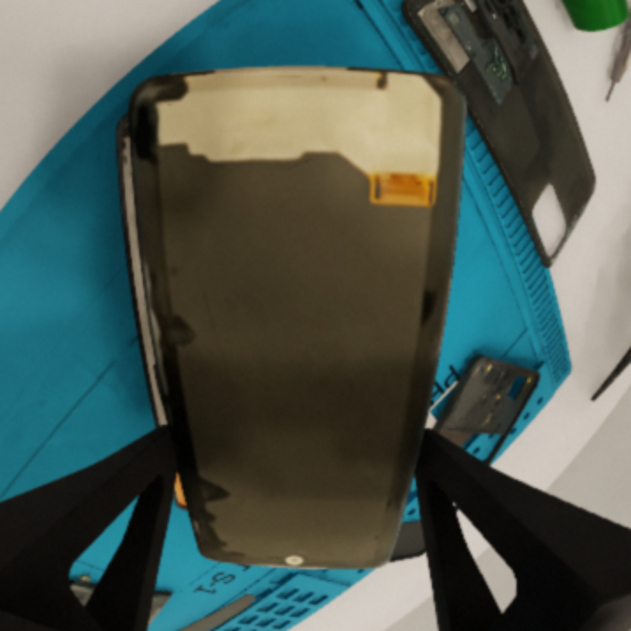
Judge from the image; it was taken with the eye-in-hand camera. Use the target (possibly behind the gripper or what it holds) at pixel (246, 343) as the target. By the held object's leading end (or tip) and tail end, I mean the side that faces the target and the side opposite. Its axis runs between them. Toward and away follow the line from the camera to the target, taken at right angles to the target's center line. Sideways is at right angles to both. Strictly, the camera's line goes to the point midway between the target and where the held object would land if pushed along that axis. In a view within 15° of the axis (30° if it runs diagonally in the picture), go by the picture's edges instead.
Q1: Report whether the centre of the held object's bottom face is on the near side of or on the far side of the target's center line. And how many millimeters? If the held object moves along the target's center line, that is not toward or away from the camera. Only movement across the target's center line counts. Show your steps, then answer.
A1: Leading end at [295, 405], target at [246, 343]
Gap along the axis ≈ 44.0 mm
Pushed straight on, it lands at [247, 331]
Its miss has a component of 9.6 px to the near side
Scale that way ≈ 2.51 px/mm
Offset = 9.6 / 2.51 = 3.8 mm
=> near side, 3.8 mm

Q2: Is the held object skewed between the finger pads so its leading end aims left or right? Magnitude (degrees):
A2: Hard to tell from this view: somewhere between 29° left and 8° right. I'd look again from closer, or from another side.

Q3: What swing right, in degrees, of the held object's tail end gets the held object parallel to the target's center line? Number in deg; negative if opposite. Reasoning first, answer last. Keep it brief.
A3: Leading end at [295, 405]
10 mm back along its center line: [293, 430]
If it were straight, that would be at [311, 429]
The difference has a component of 16.2 px left
At about 4.25 px/mm, that's 16.2 / 4.25 = 3.8 mm
Its tail end leans asin(3.8 / 10) = 22° that way, so its leading end points right
=> 22

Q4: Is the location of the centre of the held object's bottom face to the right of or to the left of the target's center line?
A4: right

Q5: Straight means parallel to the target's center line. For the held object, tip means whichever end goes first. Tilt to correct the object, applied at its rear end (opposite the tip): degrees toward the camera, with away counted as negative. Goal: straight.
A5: -11°

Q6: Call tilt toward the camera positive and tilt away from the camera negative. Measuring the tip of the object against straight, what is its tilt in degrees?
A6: -11°

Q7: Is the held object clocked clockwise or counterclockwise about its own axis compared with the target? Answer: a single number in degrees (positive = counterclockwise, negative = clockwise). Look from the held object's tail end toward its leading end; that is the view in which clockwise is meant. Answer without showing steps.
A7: 1

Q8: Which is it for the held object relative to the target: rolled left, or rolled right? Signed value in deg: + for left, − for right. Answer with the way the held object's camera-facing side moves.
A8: 1
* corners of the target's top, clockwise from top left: [113, 109], [350, 106], [328, 474], [176, 512]
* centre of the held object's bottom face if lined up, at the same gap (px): [293, 419]
